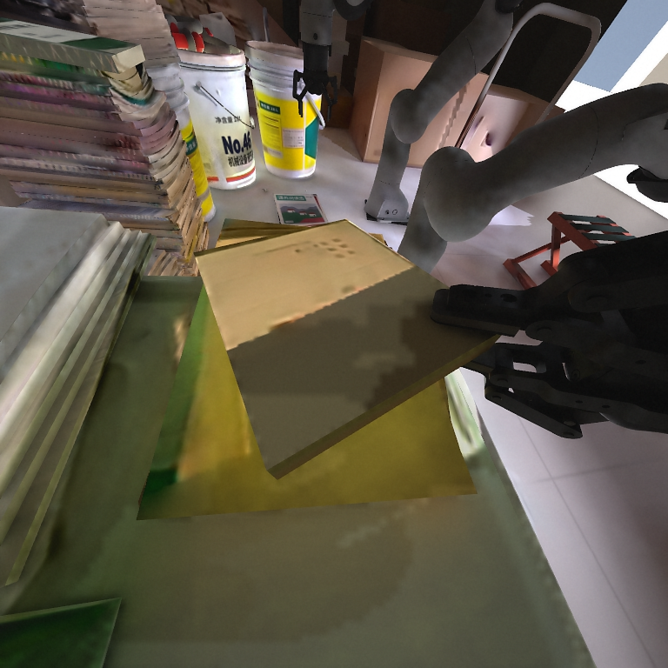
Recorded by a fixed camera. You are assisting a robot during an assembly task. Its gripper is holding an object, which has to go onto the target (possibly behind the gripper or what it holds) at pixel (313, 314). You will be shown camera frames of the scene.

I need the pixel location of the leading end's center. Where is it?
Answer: (325, 305)
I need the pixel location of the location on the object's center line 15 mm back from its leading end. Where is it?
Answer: (324, 287)
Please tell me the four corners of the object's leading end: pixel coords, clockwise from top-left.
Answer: (204, 274), (345, 238), (490, 348), (270, 485)
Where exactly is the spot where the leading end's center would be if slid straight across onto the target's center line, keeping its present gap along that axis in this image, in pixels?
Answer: (314, 295)
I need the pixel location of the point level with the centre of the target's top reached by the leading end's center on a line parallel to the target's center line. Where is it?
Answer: (322, 323)
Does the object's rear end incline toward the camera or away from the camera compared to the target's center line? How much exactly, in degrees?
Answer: Away, 8 deg
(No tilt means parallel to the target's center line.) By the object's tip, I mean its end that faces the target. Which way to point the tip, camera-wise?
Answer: Away from the camera.
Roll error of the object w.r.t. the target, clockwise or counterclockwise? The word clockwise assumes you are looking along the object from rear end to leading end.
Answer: Counterclockwise
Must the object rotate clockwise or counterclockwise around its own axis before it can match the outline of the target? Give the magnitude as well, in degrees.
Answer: Clockwise, 25 deg
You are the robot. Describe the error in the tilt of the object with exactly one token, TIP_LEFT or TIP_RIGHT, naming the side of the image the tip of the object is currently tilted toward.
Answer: TIP_RIGHT
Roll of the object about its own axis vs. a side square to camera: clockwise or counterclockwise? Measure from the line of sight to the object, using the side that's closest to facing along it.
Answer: Counterclockwise
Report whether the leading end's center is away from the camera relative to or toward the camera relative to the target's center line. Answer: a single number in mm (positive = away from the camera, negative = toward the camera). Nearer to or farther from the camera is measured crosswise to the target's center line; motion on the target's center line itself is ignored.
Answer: -7.9
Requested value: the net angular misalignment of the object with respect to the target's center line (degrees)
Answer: 11 deg
